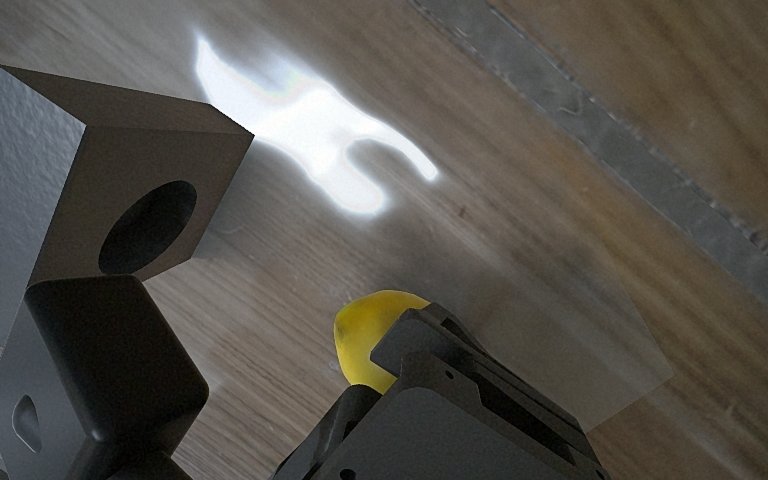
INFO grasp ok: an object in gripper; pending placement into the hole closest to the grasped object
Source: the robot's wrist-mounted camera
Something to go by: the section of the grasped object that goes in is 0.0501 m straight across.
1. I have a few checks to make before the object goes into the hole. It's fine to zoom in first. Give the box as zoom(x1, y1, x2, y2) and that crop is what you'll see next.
zoom(0, 0, 430, 430)
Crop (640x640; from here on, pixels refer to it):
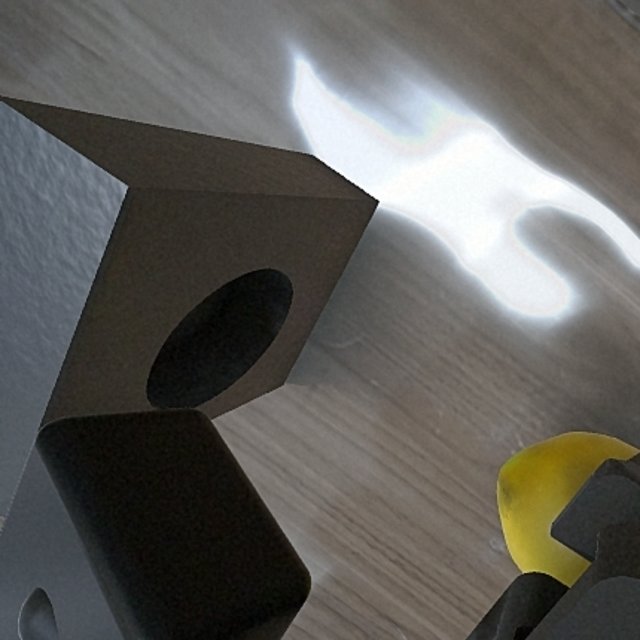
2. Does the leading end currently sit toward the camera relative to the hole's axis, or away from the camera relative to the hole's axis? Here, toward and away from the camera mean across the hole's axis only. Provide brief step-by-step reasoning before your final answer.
Leading end at [501, 469], hole at [228, 340]
Gap along the axis ≈ 90.3 mm
Pushed straight in, it lands at [263, 309]
Its miss has a component of 5.3 px away from the camera
Scale that way ≈ 1.53 px/mm
Offset = 5.3 / 1.53 = 3.5 mm
So: away
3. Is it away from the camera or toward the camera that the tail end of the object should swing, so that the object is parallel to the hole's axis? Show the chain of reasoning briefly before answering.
If it were straight, the object would be seen about 93° from end-on
It's seen about 103° from end-on
Its tail end leans 103 - 93 = 10° away from the camera, so its leading end points toward the camera
So: toward
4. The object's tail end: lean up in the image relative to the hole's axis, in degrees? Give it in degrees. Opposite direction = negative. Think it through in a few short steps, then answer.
Leading end at [501, 469]
20 mm back along its center line: [553, 497]
If it were straight, that would be at [552, 503]
The difference has a component of 6.0 px up in the image
At about 3.13 px/mm, that's 6.0 / 3.13 = 1.9 mm
Its tail end leans asin(1.9 / 20) = 5° that way, so its leading end points down in the image
So: 5
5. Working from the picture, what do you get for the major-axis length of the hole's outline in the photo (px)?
188
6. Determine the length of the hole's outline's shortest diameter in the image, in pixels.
83
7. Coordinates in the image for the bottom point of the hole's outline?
[163, 412]
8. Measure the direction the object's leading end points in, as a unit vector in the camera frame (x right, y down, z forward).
[-0.83, -0.51, -0.23]
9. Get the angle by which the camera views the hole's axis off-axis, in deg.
65
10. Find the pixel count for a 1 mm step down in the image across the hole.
3.5
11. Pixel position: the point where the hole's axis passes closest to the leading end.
[477, 506]
